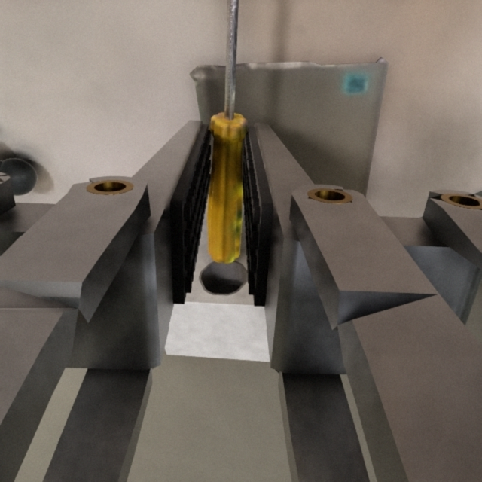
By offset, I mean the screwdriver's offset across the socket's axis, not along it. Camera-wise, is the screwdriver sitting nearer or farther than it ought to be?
farther

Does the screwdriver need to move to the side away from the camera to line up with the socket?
No

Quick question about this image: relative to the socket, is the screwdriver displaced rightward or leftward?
It's displaced rightward.

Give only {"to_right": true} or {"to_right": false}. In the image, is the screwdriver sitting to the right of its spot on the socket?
{"to_right": true}

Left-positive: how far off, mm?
-1.2 mm

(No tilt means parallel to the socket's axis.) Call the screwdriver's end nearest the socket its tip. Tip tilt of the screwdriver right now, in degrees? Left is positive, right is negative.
+7°

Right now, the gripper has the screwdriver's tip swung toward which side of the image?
Left

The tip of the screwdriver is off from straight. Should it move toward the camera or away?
away

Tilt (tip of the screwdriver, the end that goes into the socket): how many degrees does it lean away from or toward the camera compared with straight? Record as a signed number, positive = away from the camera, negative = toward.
-2°
